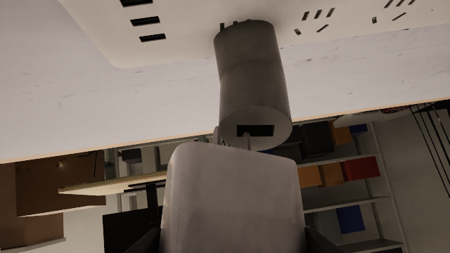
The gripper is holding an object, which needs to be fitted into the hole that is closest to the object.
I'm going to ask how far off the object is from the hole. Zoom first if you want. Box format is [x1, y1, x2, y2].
[140, 40, 340, 240]
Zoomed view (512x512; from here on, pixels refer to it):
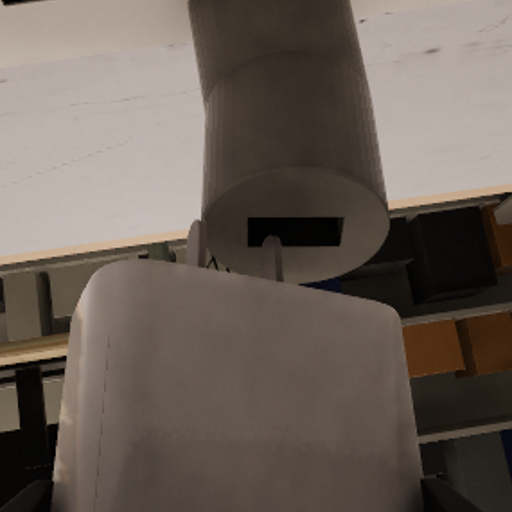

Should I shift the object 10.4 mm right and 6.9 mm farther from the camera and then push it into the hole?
No. Swing the object's rear end 5 degrees closer to the camera, pivoting on its leading end. Twist it 23 degrees counterclockwise, as seen from its rear end. Then make that move, and guide it straight in.

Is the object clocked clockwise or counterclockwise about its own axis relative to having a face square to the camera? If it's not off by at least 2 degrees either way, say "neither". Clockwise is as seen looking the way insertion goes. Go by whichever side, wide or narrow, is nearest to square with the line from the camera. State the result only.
clockwise
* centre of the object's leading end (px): (233, 230)
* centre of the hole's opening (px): (294, 232)
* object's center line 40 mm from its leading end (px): (236, 474)
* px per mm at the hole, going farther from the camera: 3.5
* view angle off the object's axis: 57 degrees
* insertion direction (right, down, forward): [0.02, -0.78, 0.62]
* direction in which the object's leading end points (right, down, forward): [0.00, -0.83, 0.56]
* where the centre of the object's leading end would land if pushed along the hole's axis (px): (233, 208)
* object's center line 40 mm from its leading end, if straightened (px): (231, 466)
